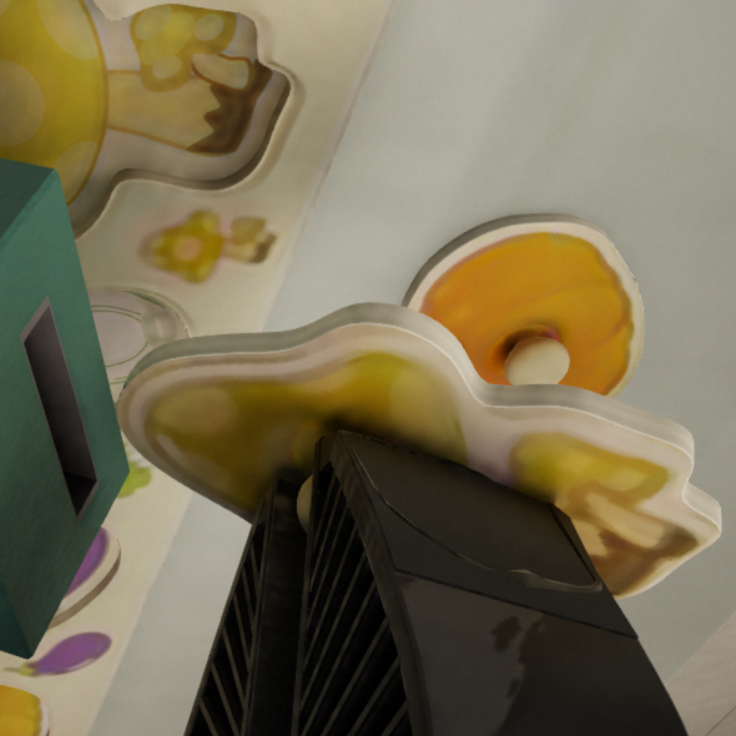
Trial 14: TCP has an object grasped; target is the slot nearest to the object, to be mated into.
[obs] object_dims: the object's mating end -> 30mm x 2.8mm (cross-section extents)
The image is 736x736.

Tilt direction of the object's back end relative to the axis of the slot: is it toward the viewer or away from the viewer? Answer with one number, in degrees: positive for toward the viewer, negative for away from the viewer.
-2

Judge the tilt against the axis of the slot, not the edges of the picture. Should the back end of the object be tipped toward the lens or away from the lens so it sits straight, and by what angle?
Toward the lens, 2°

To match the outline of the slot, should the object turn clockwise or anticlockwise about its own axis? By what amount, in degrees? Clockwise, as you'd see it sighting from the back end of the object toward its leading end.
2 degrees clockwise

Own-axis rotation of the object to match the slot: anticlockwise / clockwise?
clockwise

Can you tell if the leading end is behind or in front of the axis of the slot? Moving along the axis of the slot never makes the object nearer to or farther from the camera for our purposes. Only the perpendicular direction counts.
behind

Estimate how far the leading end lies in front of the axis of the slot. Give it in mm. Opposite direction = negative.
-2.5

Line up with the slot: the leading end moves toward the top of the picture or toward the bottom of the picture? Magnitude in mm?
2.3 mm down

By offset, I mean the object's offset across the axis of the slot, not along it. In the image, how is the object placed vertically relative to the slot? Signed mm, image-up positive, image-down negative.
+2.3 mm

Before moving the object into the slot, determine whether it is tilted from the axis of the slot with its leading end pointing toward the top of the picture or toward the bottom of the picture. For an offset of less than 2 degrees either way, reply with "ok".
down

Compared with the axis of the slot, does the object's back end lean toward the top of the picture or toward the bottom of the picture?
up
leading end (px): (120, 411)
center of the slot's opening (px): (64, 417)
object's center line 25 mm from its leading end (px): (328, 448)
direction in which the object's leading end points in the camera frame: [-0.97, -0.12, 0.19]
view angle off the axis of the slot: 66 degrees
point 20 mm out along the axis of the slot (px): (224, 459)
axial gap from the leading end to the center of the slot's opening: 5.5 mm
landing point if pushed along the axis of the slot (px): (78, 400)
